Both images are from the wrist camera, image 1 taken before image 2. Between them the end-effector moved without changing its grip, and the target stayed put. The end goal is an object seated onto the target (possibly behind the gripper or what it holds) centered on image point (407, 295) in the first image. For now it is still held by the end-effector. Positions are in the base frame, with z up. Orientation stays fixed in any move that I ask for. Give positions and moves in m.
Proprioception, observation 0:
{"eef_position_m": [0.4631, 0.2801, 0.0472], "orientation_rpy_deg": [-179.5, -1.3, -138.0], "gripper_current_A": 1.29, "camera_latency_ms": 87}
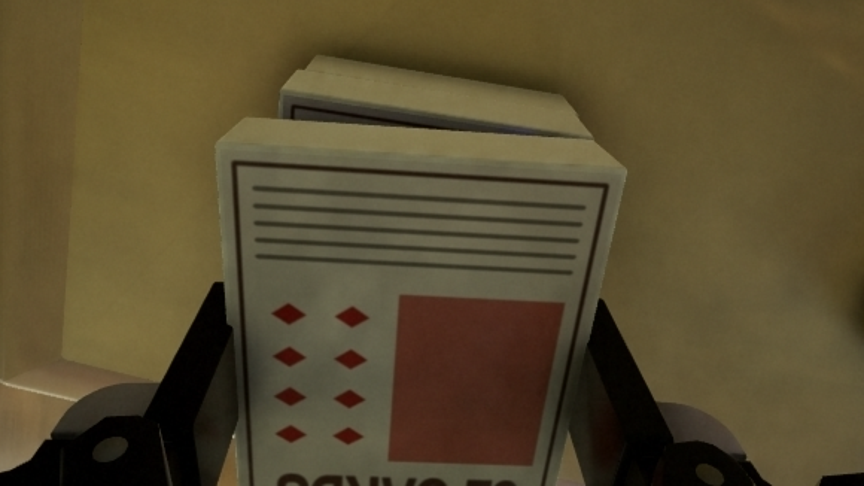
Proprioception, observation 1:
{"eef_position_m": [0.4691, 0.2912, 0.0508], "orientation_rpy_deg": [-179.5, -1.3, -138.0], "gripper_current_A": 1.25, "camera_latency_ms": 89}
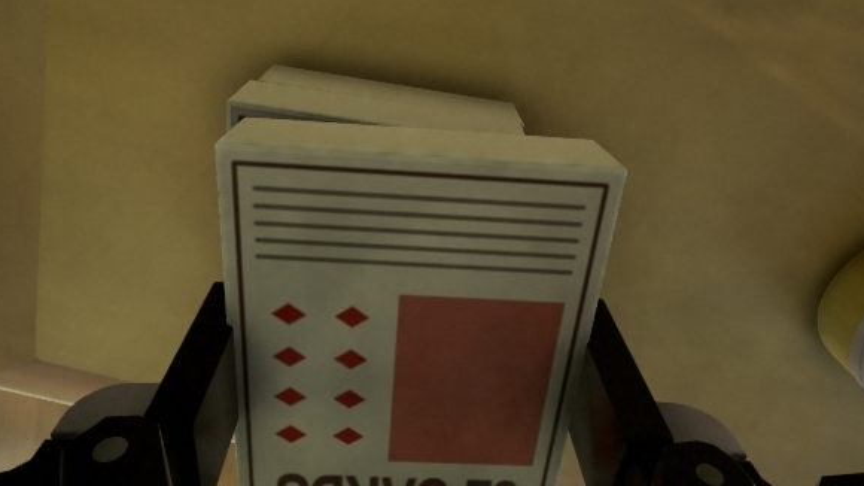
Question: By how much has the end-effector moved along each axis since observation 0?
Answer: [0.0060, 0.0111, 0.0036]
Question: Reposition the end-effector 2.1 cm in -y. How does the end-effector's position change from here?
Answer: [0.0000, -0.0210, 0.0000]
